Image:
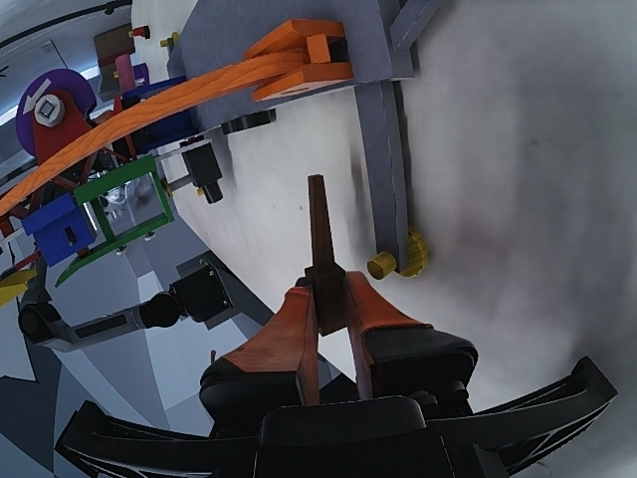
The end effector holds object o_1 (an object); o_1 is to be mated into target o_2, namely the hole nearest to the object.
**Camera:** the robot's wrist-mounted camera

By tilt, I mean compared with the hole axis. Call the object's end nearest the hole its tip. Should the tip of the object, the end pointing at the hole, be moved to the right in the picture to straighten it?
No

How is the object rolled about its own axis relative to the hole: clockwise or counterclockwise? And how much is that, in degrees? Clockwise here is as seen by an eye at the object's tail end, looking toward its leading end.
Unclear from this view: somewhere between 35° clockwise and 4° clockwise. I'd look again from closer, or from another side.

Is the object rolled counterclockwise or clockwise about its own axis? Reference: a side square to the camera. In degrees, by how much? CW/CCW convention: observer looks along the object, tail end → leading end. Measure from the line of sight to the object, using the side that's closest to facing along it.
Unclear from this view: probably between 37° clockwise and 6° clockwise. A closer look or another angle would help.

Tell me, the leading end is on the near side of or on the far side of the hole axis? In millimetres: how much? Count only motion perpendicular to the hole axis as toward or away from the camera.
Unclear from this view: somewhere between 1.0 mm to the near side and 16.0 mm to the far side. A closer look or another angle would help.

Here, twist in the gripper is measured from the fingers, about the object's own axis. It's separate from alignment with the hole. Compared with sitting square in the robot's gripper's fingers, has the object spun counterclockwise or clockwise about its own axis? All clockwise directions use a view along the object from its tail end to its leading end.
Clockwise

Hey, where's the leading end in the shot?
(315, 175)

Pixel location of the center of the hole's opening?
(294, 90)

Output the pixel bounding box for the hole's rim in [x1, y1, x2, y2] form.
[280, 87, 307, 94]

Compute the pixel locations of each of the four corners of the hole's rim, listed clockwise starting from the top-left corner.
(280, 93), (306, 87), (307, 88), (282, 94)

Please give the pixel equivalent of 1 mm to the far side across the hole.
0.2

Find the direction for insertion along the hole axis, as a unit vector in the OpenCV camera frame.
[-0.21, -0.88, -0.44]

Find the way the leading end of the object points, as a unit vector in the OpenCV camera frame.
[-0.09, -0.91, -0.41]

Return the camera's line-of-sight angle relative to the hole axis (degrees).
85°

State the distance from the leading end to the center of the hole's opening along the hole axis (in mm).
32.0 mm

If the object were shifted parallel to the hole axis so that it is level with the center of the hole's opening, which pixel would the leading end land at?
(296, 90)
